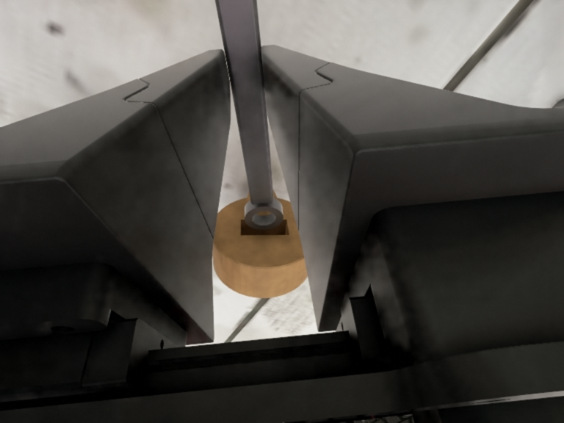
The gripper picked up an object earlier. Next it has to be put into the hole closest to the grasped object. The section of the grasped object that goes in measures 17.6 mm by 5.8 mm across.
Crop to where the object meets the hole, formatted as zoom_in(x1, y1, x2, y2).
zoom_in(170, 90, 380, 300)
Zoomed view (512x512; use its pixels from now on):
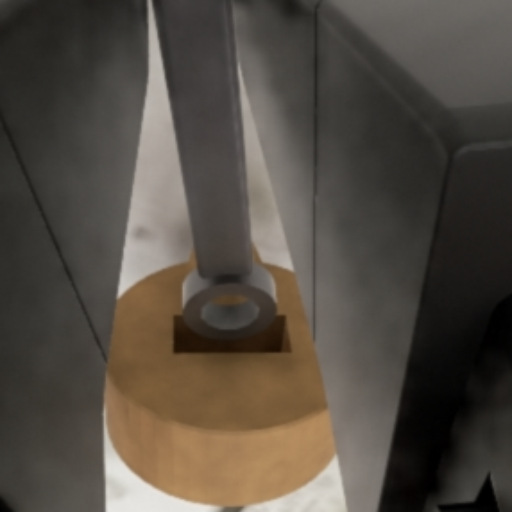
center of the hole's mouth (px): x=231, y=333
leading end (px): x=232, y=327
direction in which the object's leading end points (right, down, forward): [0.04, 0.61, 0.79]
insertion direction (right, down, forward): [-0.08, 0.78, 0.63]
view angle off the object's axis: 35 degrees
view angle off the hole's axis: 48 degrees
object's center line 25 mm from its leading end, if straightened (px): x=239, y=221
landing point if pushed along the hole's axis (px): x=232, y=333
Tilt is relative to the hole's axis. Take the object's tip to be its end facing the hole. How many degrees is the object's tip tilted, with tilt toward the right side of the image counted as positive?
7°
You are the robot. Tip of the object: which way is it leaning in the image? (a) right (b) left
a
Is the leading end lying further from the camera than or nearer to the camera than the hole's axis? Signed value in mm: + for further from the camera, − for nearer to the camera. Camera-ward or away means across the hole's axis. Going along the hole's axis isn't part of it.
0.0
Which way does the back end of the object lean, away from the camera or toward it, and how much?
Toward the camera, 14 degrees.
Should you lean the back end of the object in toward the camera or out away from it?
away
